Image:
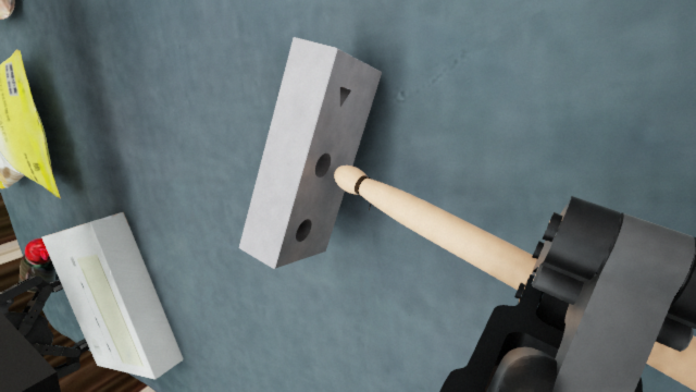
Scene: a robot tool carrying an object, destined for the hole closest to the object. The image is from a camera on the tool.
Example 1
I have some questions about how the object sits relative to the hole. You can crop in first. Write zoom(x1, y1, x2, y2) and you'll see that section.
zoom(290, 110, 430, 250)
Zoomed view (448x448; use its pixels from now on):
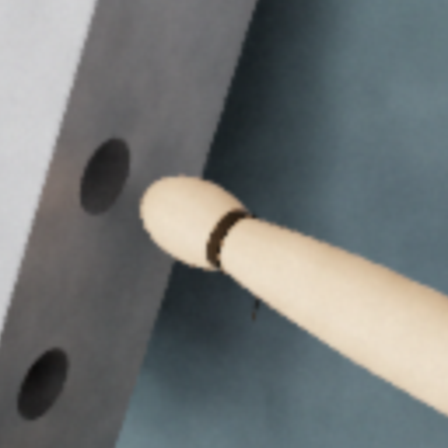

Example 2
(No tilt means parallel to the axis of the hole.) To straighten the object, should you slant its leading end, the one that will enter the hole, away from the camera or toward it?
toward

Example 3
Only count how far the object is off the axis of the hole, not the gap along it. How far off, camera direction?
3 mm too close to the camera.

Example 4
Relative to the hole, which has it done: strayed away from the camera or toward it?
toward

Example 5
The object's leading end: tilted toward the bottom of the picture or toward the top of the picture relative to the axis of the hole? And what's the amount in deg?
4° up

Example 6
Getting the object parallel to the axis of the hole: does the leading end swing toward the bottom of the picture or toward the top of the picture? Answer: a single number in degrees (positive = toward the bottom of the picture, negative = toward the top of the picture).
4
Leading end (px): (150, 197)
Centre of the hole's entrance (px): (105, 176)
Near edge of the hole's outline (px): (85, 168)
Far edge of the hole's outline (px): (124, 184)
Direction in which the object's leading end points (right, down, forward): [-0.71, -0.41, 0.58]
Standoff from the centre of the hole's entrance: 12 mm
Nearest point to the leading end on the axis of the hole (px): (157, 198)
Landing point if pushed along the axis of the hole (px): (97, 175)
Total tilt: 11°
